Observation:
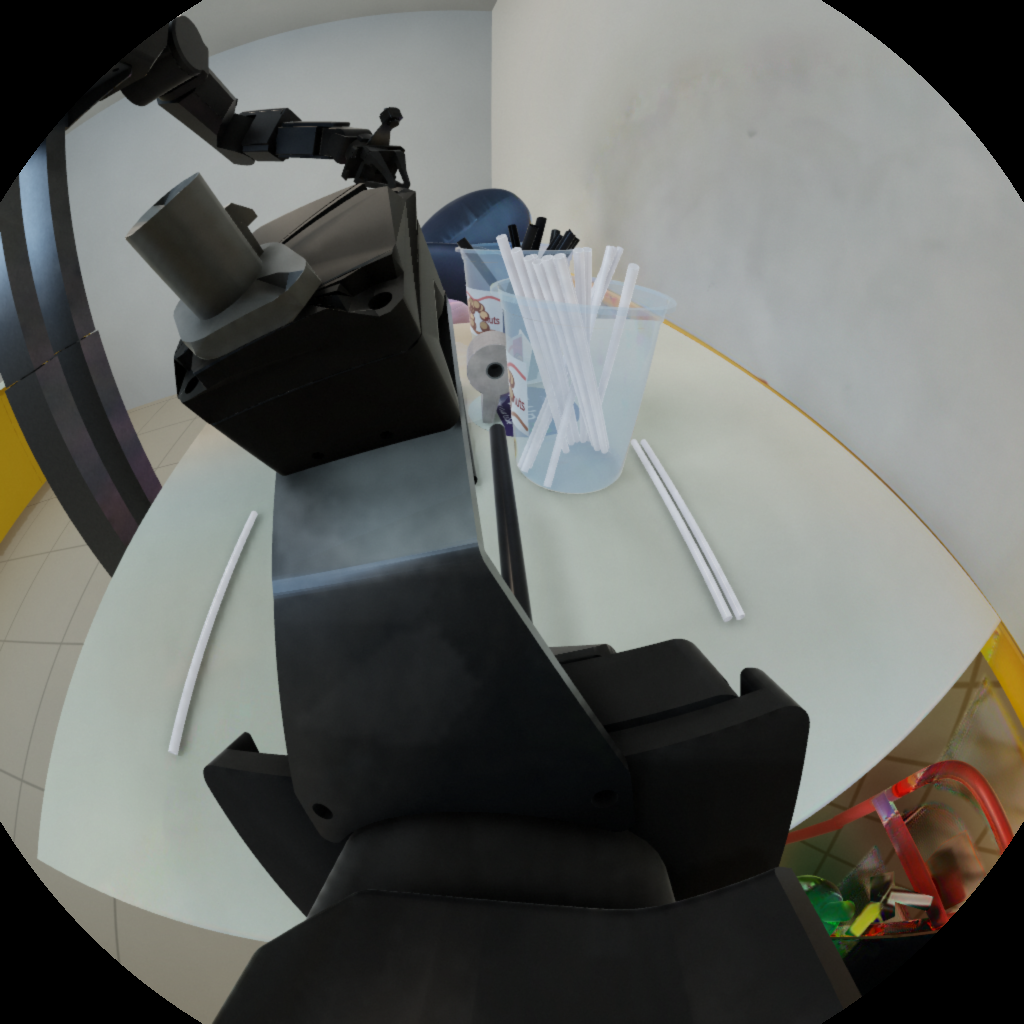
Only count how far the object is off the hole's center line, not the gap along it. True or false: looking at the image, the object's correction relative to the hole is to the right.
True
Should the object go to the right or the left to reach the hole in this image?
The right
